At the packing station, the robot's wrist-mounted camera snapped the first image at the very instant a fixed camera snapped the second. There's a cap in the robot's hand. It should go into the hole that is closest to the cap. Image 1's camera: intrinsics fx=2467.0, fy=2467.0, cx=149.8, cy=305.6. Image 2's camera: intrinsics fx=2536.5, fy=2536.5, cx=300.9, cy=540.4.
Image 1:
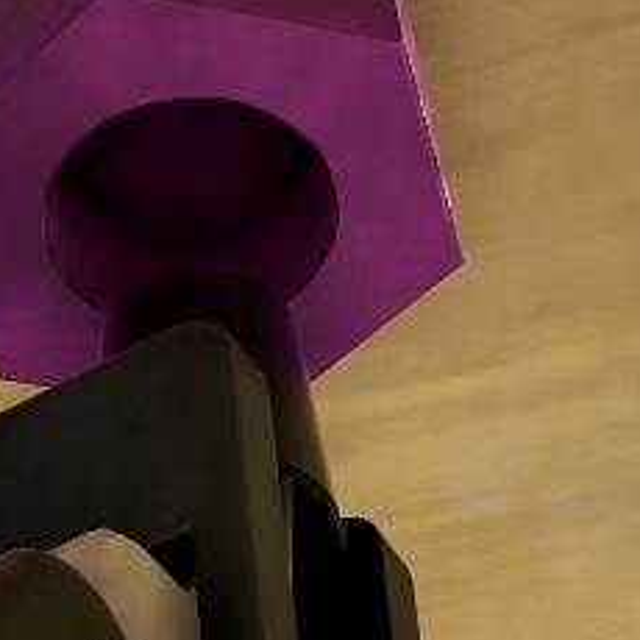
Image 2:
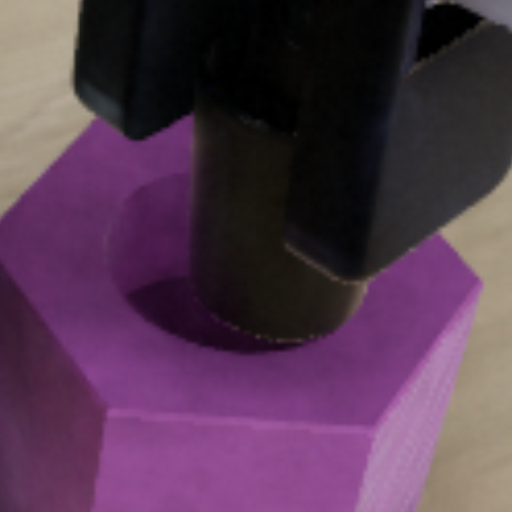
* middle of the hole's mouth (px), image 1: x=190, y=220
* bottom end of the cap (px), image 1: x=200, y=341
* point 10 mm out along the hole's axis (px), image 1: x=197, y=302
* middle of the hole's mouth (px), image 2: x=235, y=258
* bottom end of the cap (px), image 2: x=275, y=277
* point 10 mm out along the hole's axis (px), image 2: x=251, y=171
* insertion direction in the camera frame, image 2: [-0.16, 0.64, 0.75]
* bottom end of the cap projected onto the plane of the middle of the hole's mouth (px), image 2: x=265, y=321
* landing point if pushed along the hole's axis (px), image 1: x=196, y=298
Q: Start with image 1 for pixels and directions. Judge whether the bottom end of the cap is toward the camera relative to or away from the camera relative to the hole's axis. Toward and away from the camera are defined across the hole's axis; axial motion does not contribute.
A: away
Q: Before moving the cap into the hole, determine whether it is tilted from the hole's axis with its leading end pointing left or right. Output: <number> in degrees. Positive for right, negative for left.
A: 1
